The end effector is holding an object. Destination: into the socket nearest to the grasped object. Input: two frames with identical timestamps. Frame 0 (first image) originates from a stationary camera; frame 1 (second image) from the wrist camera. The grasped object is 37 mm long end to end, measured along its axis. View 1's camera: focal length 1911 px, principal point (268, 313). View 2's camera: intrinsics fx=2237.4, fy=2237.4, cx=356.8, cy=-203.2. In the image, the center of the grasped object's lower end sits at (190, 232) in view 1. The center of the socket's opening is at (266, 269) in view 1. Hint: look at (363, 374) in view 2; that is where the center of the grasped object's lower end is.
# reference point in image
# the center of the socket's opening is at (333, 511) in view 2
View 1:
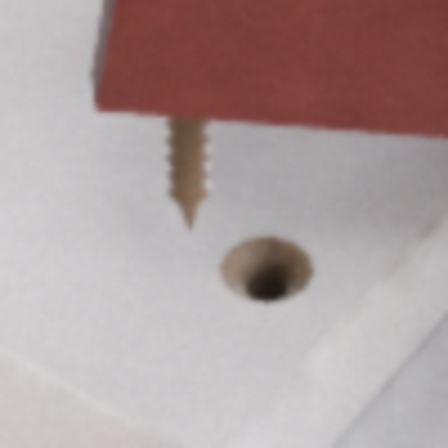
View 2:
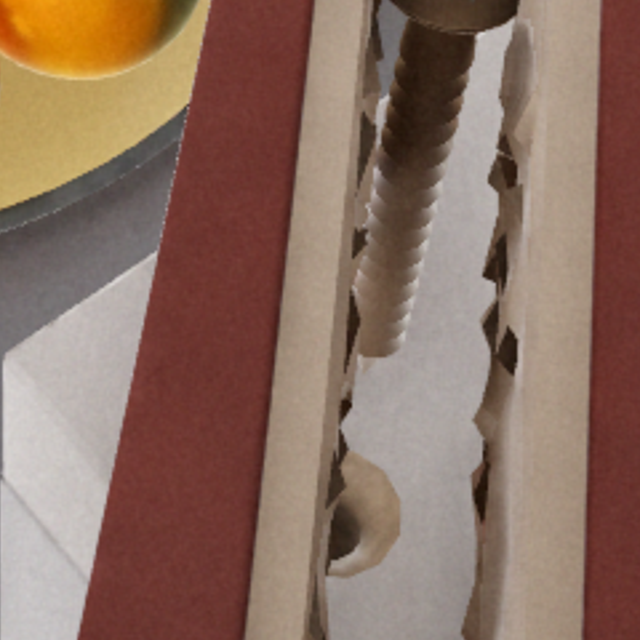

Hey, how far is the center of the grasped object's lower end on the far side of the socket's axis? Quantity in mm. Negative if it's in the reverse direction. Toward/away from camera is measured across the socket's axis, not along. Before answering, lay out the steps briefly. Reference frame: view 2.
View 2: lower end at (363, 374), socket at (333, 511)
View 1: lower end at (190, 232), socket at (266, 269)
Let g be the gap along the axis, d the offset away from view 2's camera, and s the offset to the right in view 2
s ≈ 0.0 mm
In view 2 it looks 7.6 mm out along the axis: 0.45 g + 0.89 d = 7.6
In view 1 it looks 3.0 mm out along the axis: 0.7 g - 0.03 d + 0.71 s = 3.0
Solving: g = 4.6 mm, d = 6.2 mm
Final answer: 6.2
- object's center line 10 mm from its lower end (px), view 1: (187, 139)
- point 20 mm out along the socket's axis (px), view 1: (267, 82)
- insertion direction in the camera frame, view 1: [-0.01, 0.68, 0.73]
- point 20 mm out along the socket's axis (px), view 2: (375, 324)
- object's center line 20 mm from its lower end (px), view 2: (409, 172)
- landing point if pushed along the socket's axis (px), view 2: (354, 413)
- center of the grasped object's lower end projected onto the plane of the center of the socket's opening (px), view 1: (191, 271)
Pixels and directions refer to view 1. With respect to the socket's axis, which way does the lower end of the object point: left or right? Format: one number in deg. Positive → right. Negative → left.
0
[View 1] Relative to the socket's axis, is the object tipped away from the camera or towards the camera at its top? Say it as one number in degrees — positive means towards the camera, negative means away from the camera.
0
